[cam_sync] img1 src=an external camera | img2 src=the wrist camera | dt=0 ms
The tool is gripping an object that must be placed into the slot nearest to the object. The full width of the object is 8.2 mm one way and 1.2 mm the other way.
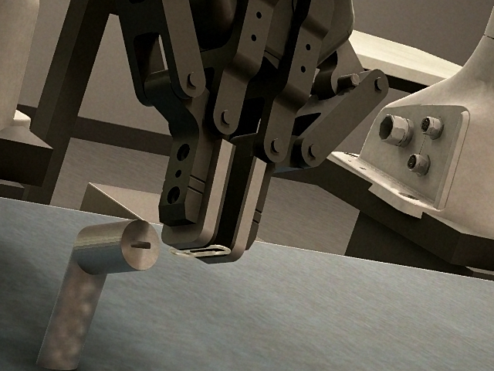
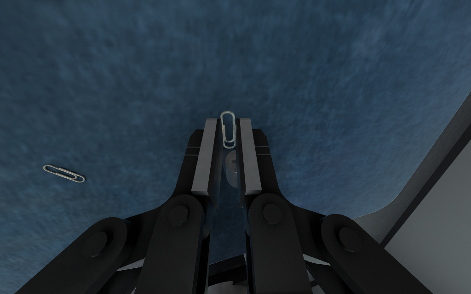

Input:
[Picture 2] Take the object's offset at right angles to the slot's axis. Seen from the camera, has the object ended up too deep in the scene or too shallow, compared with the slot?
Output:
Too deep
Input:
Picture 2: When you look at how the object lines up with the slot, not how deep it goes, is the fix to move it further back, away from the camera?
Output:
No
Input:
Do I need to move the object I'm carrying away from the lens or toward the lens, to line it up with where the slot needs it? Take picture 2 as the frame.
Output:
I need to move it toward the lens.
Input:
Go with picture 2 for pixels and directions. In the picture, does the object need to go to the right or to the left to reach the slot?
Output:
It needs to go to the right.
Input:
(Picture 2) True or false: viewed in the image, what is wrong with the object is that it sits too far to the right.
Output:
False
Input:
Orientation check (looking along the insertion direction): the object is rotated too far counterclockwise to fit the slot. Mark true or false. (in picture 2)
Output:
False
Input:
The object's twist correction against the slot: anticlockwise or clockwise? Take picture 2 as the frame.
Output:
The twist correction is anticlockwise.
